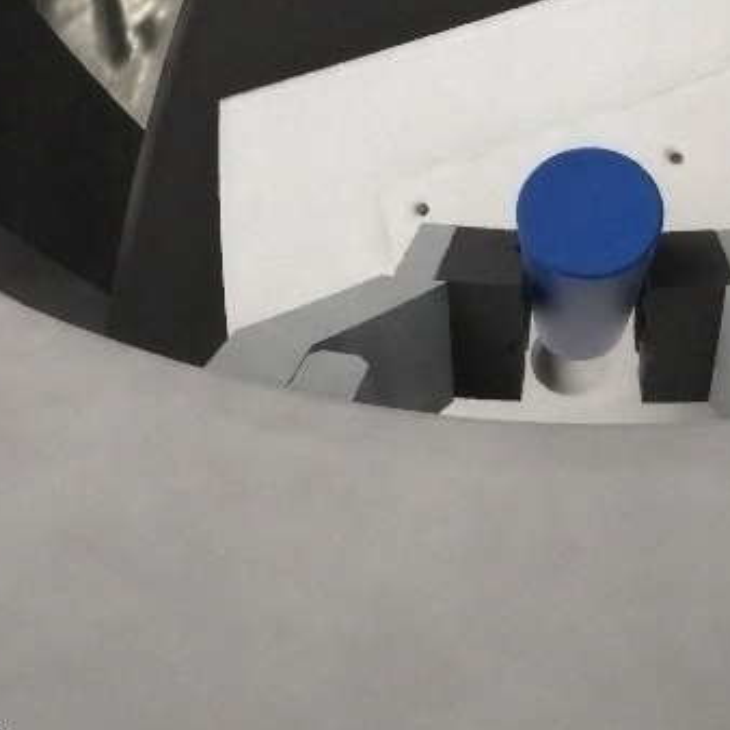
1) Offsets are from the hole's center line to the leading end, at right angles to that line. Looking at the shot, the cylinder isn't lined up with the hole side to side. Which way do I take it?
Left
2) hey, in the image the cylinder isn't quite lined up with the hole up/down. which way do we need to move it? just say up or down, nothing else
down
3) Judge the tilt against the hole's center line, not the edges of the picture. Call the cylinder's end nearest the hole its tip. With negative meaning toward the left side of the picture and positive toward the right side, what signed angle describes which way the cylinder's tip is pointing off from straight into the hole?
-6°
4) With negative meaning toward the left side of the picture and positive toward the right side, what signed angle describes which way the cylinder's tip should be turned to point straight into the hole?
+6°
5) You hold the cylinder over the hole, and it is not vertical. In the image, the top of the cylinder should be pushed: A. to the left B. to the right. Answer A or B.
A
